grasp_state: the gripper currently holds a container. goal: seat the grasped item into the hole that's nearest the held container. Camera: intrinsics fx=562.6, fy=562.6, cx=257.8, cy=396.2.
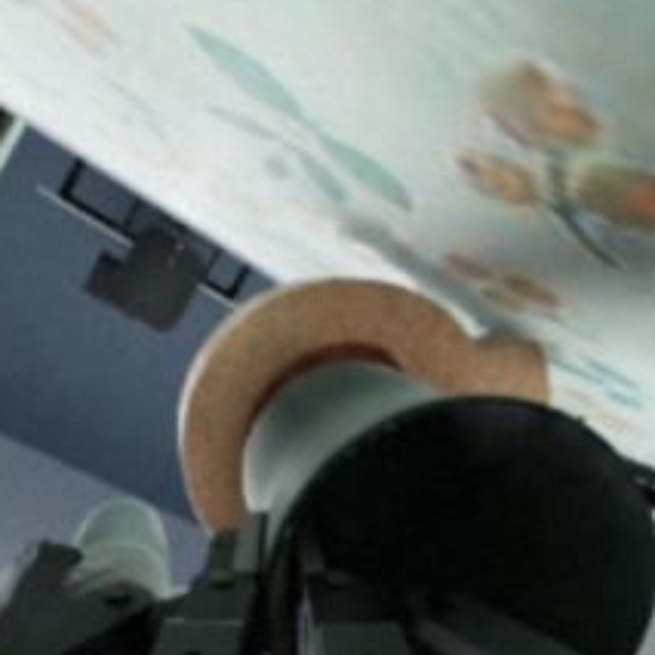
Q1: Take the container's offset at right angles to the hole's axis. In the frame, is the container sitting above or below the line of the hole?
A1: Below

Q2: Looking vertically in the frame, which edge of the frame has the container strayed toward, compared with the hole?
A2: The bottom edge

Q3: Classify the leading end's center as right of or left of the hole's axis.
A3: Left

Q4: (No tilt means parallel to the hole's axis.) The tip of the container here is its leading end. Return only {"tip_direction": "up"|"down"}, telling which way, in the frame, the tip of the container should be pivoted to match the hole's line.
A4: {"tip_direction": "up"}

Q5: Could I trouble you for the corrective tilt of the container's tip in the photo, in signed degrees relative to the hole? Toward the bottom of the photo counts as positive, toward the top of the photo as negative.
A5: -2°

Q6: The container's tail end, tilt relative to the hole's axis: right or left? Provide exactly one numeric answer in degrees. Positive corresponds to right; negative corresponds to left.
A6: -3

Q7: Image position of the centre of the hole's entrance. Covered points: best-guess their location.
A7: (346, 445)

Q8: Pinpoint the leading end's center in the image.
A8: (348, 467)

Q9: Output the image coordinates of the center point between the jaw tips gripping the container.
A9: (276, 557)

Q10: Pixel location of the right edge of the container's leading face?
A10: (451, 463)

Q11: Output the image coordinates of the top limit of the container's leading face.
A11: (351, 361)

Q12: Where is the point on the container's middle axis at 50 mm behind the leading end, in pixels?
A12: (394, 518)

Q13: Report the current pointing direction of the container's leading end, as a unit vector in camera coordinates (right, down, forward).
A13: [-0.11, -0.18, 0.98]

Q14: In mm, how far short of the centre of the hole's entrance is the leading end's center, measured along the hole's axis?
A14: Hard to tell at this size: roughly 8 to 32 mm. A closer look would settle it.

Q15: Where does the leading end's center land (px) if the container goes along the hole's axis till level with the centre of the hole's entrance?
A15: (337, 455)

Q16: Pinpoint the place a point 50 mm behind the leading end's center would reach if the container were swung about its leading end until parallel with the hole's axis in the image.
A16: (402, 524)
